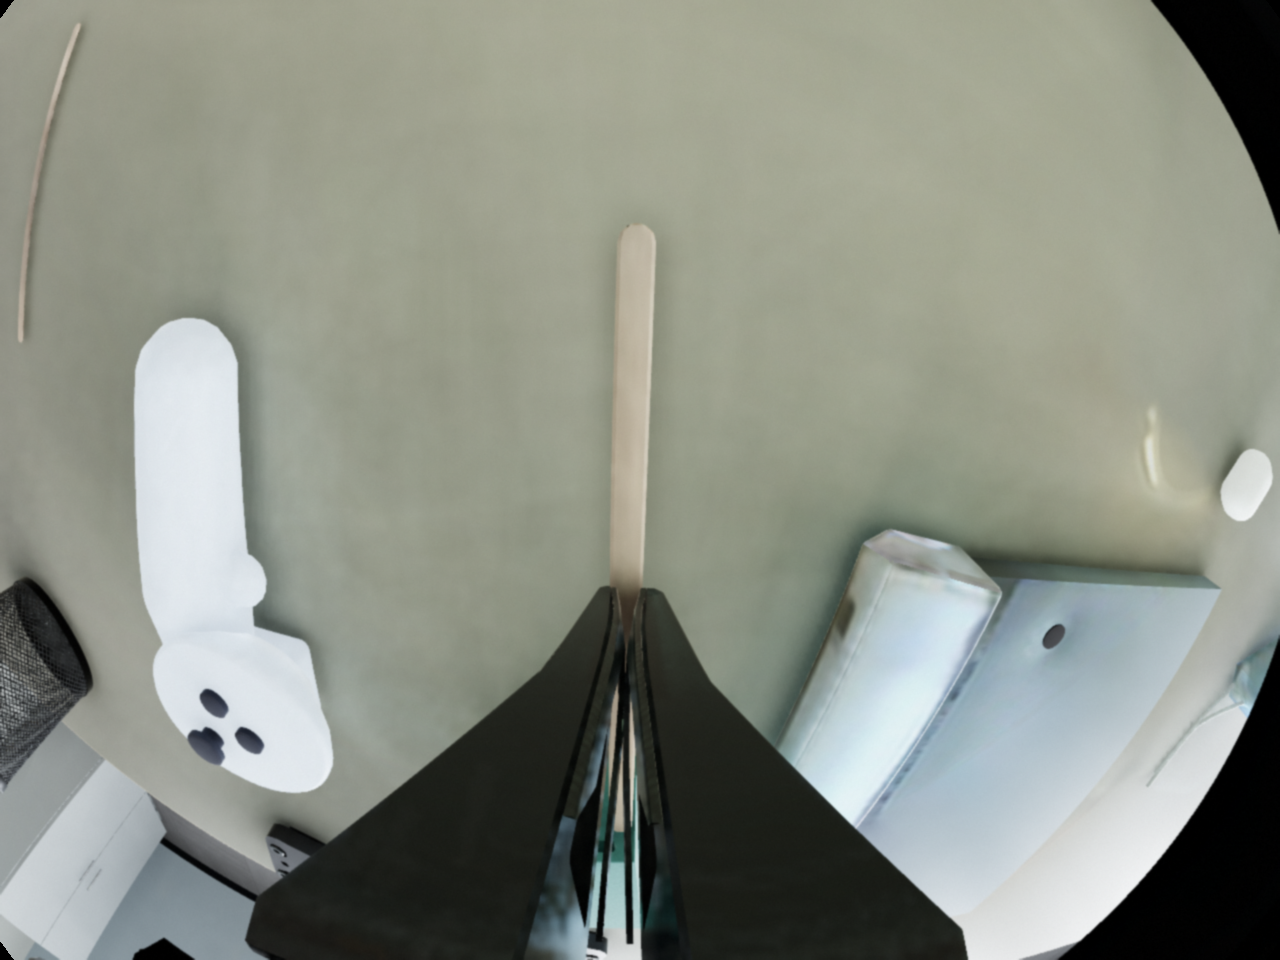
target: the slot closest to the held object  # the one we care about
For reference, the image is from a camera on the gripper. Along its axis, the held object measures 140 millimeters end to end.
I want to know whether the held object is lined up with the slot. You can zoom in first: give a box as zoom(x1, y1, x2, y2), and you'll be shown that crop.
zoom(570, 780, 680, 890)
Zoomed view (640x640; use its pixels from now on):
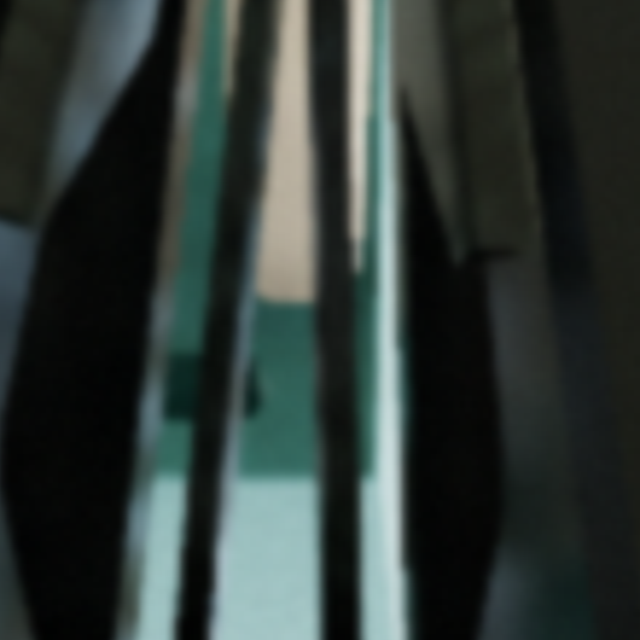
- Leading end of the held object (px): [292, 295]
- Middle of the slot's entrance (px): [177, 386]
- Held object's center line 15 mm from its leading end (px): [296, 107]
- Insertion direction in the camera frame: [0.04, 0.94, 0.35]
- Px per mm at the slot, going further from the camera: 17.6
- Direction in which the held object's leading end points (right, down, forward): [-0.03, 0.95, 0.32]
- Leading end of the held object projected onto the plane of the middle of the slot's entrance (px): [294, 314]

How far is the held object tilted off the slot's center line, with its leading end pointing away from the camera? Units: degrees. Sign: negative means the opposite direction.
-1

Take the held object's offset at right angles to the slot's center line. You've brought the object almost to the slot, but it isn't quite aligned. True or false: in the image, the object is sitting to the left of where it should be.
False

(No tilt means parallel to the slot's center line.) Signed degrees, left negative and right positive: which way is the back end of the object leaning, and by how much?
+4°

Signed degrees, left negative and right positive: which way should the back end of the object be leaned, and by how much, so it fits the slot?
-4°

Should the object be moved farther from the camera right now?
No
